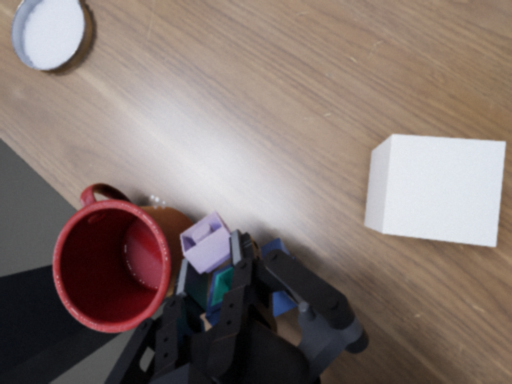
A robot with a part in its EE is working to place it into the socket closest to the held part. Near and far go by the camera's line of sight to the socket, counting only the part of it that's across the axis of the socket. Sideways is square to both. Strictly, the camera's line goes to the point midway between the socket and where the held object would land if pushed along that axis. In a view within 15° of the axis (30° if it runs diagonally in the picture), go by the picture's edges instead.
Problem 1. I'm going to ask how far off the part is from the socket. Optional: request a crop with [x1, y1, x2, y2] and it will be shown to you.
[160, 230, 290, 360]
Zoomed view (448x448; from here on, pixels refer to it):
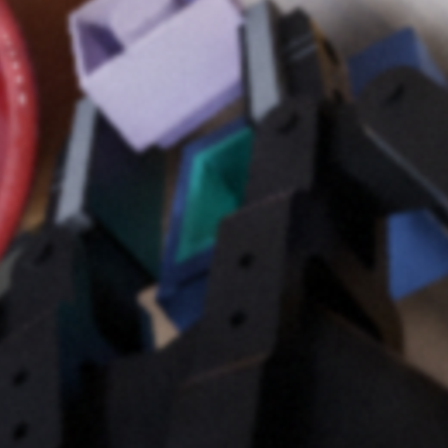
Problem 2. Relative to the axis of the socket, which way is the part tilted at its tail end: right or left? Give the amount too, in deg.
left, 2.5°
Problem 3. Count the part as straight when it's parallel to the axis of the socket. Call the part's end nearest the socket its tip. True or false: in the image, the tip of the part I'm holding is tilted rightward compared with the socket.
True
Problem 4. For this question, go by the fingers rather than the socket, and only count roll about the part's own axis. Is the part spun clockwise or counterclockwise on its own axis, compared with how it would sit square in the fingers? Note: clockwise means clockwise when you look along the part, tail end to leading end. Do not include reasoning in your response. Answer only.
counterclockwise
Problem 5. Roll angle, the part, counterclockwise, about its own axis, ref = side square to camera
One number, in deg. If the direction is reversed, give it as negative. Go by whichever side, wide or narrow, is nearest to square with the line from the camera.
-8.2
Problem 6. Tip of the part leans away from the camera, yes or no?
Yes
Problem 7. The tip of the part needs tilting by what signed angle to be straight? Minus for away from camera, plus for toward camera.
+7.3°
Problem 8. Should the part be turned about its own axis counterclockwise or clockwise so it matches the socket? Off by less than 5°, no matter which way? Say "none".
clockwise
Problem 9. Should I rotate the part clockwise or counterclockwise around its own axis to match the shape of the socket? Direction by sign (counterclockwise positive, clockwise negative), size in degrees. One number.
-13.8
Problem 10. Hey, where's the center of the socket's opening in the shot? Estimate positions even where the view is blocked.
[260, 165]
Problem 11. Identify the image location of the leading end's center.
[204, 83]
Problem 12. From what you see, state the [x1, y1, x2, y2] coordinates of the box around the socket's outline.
[189, 92, 327, 247]
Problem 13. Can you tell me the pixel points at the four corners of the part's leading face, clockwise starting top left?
[143, 90], [242, 20], [271, 75], [161, 154]
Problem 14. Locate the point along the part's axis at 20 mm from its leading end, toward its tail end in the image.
[150, 15]
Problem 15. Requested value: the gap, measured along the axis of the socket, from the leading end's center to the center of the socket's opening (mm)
23.3 mm
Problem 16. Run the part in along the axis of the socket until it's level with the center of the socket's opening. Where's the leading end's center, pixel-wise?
[261, 164]
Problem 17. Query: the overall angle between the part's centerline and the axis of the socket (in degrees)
7.7°
